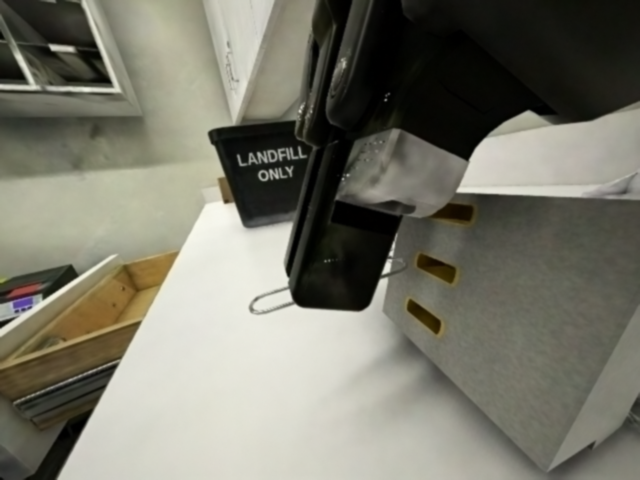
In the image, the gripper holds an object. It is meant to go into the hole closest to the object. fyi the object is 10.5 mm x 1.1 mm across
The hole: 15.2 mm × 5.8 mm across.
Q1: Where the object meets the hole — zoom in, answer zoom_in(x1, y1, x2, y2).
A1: zoom_in(360, 210, 470, 320)
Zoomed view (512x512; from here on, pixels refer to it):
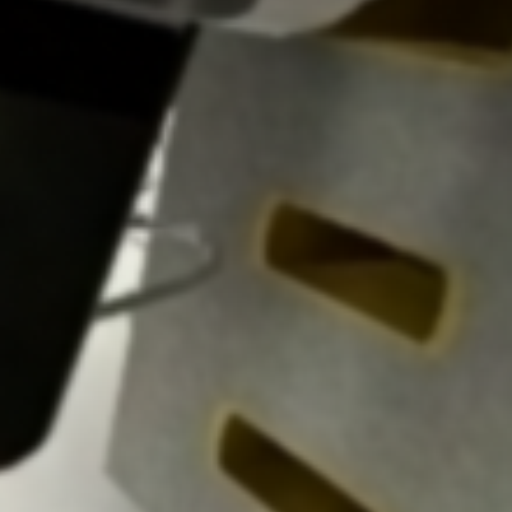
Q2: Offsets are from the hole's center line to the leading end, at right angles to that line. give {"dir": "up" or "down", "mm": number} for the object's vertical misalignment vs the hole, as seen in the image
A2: {"dir": "up", "mm": 2.7}
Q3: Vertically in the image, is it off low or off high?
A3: High
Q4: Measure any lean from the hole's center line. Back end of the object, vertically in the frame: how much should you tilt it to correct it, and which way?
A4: 14°, up
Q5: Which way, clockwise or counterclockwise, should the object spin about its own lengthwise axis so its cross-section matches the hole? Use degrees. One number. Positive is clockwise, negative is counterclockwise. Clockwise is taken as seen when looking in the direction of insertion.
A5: -1
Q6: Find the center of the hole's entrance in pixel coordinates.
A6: (346, 265)
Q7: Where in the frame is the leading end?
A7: (206, 233)
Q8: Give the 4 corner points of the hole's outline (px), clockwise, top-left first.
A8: (275, 196), (453, 269), (431, 349), (260, 262)
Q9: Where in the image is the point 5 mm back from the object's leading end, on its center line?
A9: (145, 253)
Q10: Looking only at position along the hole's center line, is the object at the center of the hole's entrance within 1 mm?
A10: no
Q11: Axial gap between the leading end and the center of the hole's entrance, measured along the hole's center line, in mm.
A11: 12.9 mm
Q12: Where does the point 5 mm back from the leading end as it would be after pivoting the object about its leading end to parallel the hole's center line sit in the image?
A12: (147, 235)
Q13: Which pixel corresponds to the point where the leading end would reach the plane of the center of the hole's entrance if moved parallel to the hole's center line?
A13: (347, 229)
